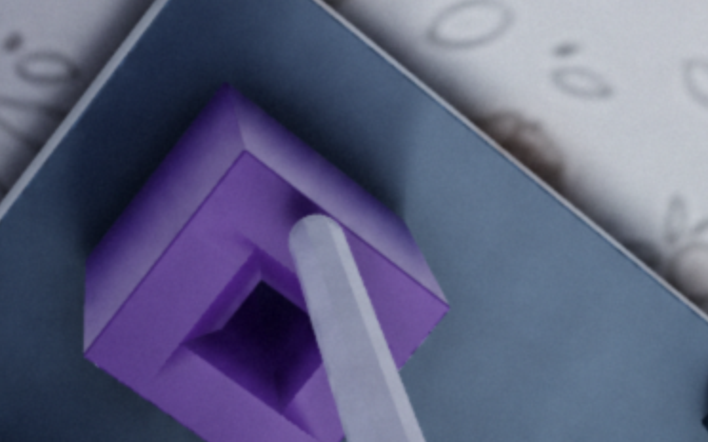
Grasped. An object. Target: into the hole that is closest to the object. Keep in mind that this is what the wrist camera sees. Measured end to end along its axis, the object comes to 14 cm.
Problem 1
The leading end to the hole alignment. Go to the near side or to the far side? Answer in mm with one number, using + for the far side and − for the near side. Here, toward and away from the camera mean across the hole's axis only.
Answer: 9

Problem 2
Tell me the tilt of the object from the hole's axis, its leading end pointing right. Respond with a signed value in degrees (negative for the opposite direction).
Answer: 0

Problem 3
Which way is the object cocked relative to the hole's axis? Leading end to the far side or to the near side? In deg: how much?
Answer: near side, 1 degree

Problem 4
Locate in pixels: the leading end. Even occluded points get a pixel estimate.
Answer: (314, 235)

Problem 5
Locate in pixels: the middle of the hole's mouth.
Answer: (269, 331)

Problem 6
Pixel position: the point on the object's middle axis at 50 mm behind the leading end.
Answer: (375, 413)

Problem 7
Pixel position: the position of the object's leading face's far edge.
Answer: (321, 258)

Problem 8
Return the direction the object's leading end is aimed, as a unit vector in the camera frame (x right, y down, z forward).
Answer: [-0.19, -0.39, 0.90]

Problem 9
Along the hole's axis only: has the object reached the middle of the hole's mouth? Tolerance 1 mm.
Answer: no

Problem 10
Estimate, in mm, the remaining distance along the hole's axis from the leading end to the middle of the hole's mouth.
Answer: 3 mm

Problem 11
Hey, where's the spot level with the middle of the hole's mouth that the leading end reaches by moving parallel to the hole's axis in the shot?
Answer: (311, 228)
